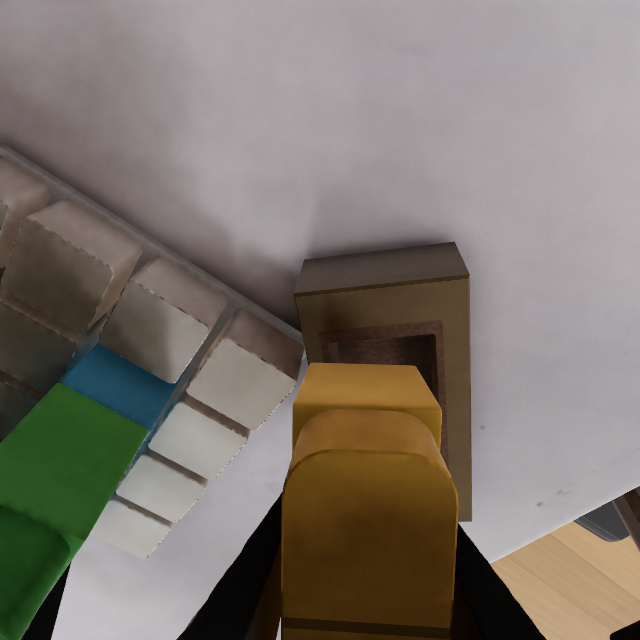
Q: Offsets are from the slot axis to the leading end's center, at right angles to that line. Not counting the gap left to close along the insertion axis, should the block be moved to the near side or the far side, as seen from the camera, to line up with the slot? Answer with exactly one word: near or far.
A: far
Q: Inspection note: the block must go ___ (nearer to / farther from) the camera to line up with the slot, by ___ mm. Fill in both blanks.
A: Farther from, 1.5 mm
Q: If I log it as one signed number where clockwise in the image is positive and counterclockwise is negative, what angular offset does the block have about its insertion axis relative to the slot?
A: 8°
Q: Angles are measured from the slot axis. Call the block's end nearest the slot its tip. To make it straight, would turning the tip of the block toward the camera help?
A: Yes
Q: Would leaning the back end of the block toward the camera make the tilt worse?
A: Yes
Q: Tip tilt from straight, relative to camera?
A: 22° away from the camera.
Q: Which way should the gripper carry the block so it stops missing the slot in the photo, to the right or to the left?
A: It should carry it to the right.
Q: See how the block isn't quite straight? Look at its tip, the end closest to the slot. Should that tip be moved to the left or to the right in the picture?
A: Right
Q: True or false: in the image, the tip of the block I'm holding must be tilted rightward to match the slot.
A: True
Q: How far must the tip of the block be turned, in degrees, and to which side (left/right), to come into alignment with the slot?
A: 3 degrees, right
